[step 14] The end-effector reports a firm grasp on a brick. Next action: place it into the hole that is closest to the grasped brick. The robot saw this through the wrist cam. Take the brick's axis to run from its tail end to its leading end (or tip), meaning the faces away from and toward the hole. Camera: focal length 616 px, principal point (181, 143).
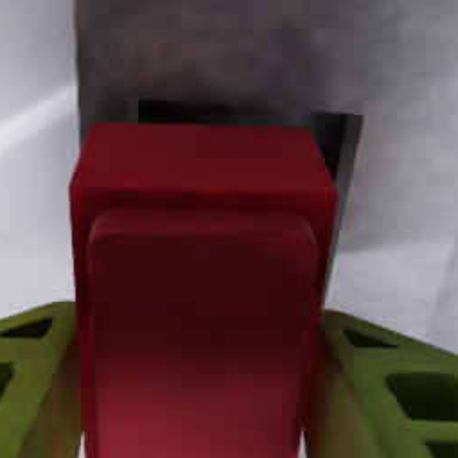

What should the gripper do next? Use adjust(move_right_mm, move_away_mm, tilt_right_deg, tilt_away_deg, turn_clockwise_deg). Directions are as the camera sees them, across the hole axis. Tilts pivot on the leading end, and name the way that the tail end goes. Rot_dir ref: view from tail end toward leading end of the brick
adjust(5.9, 2.3, -4, 4, 1)

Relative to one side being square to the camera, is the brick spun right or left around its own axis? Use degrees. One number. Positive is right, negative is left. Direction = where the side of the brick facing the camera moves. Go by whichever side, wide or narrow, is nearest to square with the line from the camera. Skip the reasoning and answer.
3
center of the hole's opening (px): (228, 275)
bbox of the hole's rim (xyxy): [128, 97, 364, 408]
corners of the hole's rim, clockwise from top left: (128, 97), (364, 114), (302, 408), (129, 392)
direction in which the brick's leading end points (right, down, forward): [0.00, -0.43, 0.90]
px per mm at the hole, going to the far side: 4.2
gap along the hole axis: 9 mm
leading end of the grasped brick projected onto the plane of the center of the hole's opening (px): (196, 263)
